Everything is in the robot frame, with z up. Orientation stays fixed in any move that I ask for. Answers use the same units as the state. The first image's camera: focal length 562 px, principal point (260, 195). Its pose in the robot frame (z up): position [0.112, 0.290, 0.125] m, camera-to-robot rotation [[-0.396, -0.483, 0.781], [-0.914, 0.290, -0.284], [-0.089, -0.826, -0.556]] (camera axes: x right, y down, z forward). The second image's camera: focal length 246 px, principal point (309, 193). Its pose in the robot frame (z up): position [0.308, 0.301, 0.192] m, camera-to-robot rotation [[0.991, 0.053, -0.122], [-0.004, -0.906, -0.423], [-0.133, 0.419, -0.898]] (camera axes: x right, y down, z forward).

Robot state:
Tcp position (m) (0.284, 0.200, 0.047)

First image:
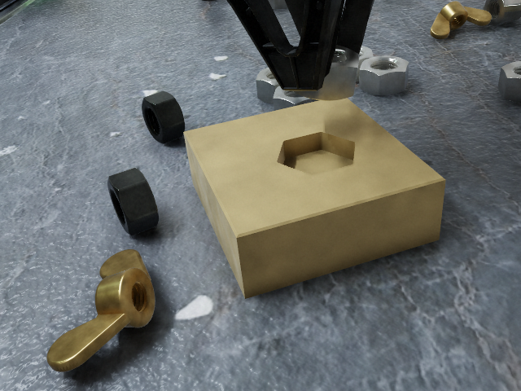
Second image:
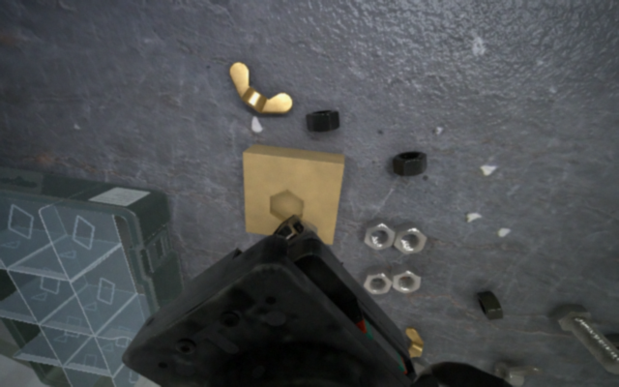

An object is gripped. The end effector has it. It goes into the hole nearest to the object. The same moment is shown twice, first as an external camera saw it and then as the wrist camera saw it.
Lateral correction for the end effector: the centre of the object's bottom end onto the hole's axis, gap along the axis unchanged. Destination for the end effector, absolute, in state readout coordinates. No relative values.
(0.269, 0.211, 0.047)
